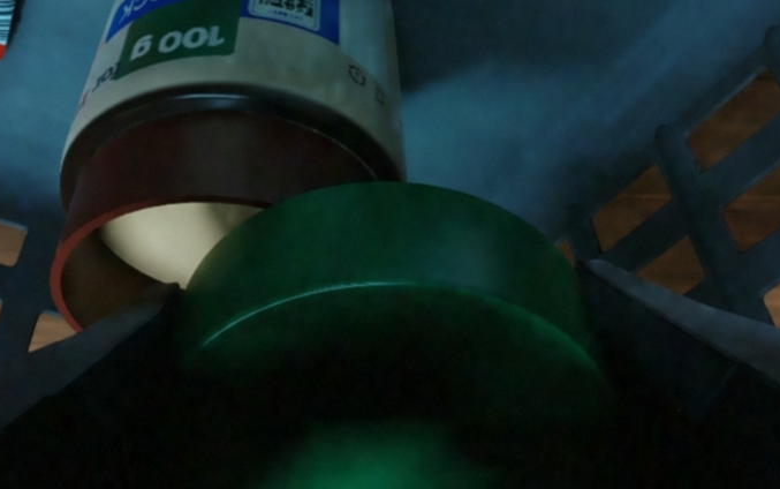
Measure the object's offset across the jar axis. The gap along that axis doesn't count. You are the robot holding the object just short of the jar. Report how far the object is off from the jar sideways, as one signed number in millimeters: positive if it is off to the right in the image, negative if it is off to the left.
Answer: +27.3 mm

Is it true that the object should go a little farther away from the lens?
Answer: Yes

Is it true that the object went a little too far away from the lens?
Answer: No

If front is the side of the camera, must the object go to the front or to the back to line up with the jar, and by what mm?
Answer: To the back, 4.9 mm.

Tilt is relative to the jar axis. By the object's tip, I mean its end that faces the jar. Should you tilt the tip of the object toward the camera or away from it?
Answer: toward

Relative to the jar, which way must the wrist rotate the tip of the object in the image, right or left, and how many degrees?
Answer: Left, 2 degrees
